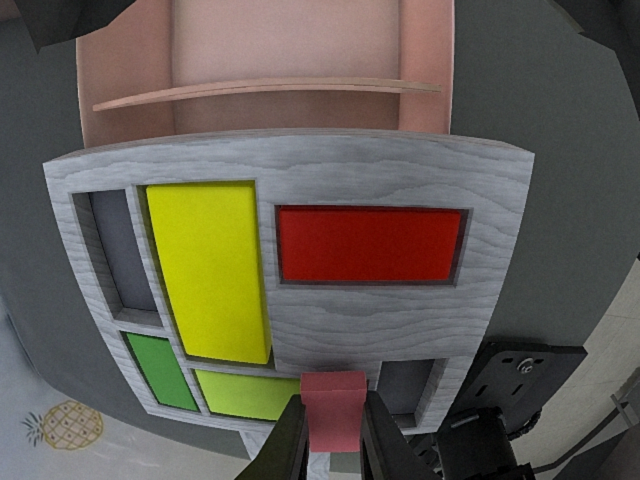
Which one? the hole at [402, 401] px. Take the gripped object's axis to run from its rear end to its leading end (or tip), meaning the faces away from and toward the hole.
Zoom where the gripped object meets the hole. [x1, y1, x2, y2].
[150, 110, 520, 480]
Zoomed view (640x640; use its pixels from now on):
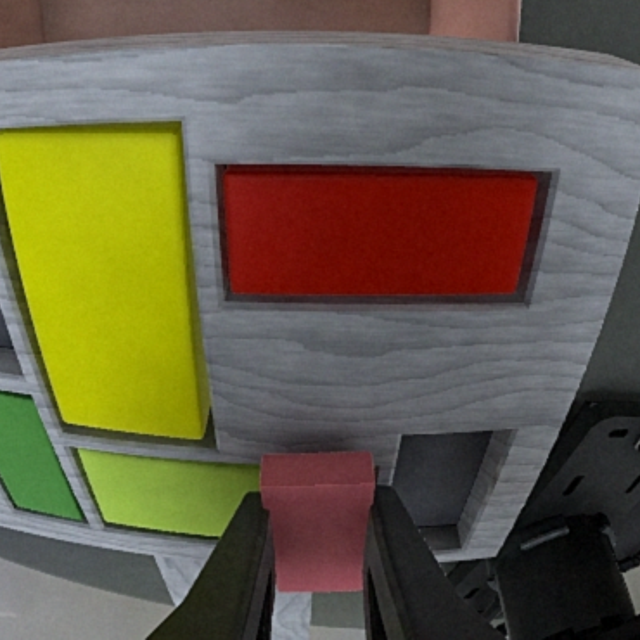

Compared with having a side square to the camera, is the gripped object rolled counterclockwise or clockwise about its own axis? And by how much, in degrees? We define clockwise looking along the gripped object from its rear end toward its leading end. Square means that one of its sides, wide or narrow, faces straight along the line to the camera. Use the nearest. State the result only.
0 degrees

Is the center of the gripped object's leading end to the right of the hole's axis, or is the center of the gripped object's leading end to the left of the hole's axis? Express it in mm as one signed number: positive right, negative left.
-24

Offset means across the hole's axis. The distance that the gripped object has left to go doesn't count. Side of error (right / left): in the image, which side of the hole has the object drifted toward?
Left

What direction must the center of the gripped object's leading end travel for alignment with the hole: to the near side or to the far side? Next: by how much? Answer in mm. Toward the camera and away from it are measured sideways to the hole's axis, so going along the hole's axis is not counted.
far side, 5 mm

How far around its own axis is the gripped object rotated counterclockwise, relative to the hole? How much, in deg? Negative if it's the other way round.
+3

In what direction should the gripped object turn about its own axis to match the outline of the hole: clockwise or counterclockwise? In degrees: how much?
clockwise, 3 degrees

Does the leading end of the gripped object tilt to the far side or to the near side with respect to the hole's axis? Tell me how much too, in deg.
0 degrees

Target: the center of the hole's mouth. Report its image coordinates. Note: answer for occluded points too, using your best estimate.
(437, 504)

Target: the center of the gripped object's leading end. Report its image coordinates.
(318, 517)

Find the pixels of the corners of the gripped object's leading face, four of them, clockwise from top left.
(261, 451), (371, 448), (361, 563), (278, 565)

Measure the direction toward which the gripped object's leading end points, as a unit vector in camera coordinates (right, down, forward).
[0.02, -0.44, 0.90]

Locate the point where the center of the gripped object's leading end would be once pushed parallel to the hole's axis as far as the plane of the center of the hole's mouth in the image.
(318, 504)
